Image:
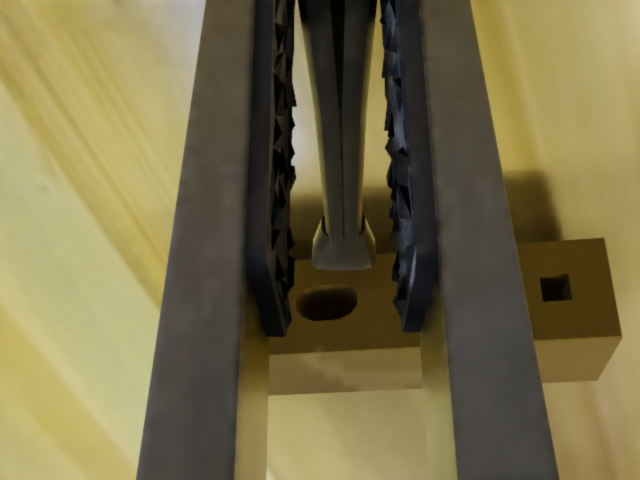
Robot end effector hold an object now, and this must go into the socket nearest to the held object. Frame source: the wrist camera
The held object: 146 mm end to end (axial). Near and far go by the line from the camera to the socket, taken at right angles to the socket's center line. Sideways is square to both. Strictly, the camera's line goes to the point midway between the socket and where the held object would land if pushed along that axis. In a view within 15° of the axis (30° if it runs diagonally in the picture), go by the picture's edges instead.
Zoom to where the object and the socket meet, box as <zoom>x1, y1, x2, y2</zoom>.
<zoom>230, 70, 550, 390</zoom>
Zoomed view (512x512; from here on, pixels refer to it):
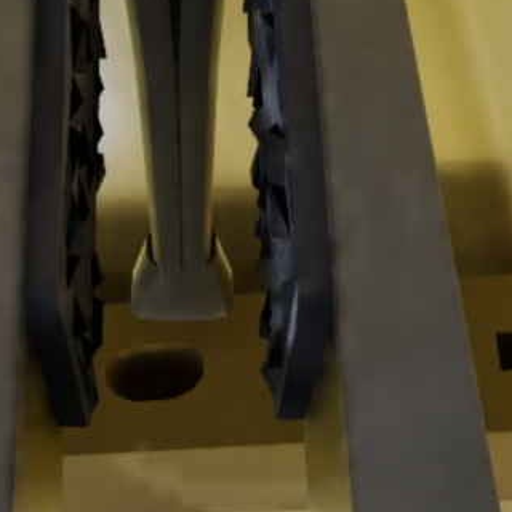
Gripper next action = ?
Swing the object's rear end 11.5 degrees left and 8.8 degrees toward the camera, pivoting on its leading end. Shift the object 7 mm left and 4 mm away from the camera. Then push it straight in.
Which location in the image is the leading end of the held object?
(182, 308)
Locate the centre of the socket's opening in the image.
(154, 371)
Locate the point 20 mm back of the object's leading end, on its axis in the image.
(180, 206)
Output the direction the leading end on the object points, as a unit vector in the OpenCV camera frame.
[0.04, 0.61, 0.79]
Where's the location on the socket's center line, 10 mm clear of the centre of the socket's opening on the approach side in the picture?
(142, 347)
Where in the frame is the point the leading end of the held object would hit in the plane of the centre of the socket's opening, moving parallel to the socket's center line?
(208, 377)
